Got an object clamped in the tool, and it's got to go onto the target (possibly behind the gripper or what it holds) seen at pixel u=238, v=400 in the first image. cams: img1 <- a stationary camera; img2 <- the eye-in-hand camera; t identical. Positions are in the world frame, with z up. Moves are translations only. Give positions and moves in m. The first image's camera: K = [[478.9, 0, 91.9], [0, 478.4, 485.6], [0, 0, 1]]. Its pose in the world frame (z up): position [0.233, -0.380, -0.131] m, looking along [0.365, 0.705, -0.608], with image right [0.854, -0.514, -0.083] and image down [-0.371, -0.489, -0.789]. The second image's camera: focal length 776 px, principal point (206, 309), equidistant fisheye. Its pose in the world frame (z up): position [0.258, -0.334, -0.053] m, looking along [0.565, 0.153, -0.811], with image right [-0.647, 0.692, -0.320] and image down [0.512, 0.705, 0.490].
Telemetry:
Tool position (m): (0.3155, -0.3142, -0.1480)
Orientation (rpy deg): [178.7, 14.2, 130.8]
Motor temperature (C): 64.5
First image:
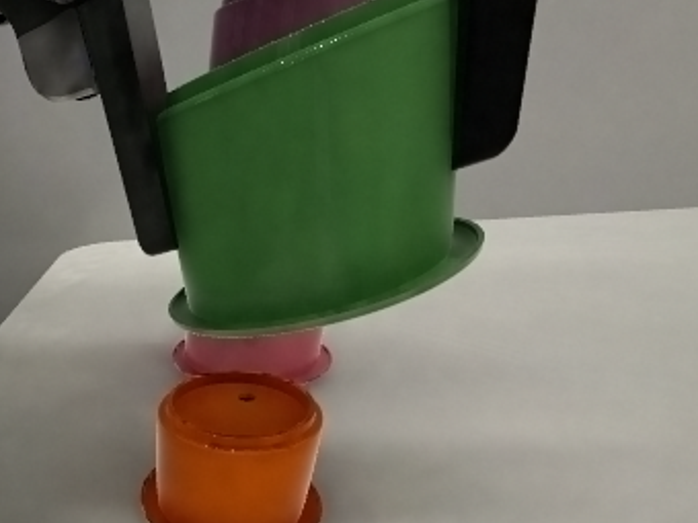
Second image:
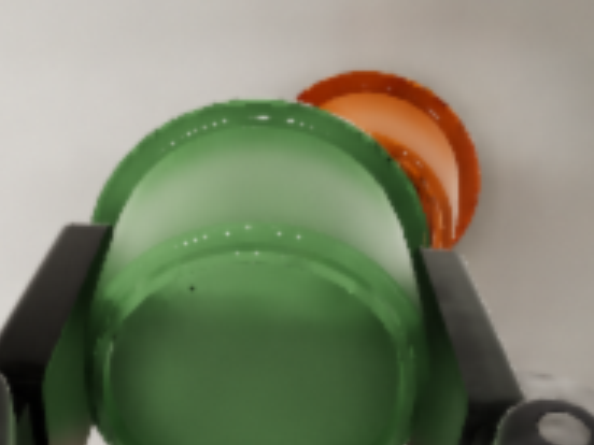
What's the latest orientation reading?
[178.7, 14.2, 130.8]
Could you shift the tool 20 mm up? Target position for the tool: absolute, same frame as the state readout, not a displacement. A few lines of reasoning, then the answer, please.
Now at (0.3155, -0.3142, -0.1480)
Move by (0.0000, 0.0000, 0.0200)
x: 0.3155 + 0.0000 = 0.3155
y: -0.3142 + 0.0000 = -0.3142
z: -0.1480 + 0.0200 = -0.1280
So: (0.3155, -0.3142, -0.1280)
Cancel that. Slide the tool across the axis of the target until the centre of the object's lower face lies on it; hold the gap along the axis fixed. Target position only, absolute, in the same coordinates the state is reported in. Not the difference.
(0.3138, -0.3020, -0.1480)
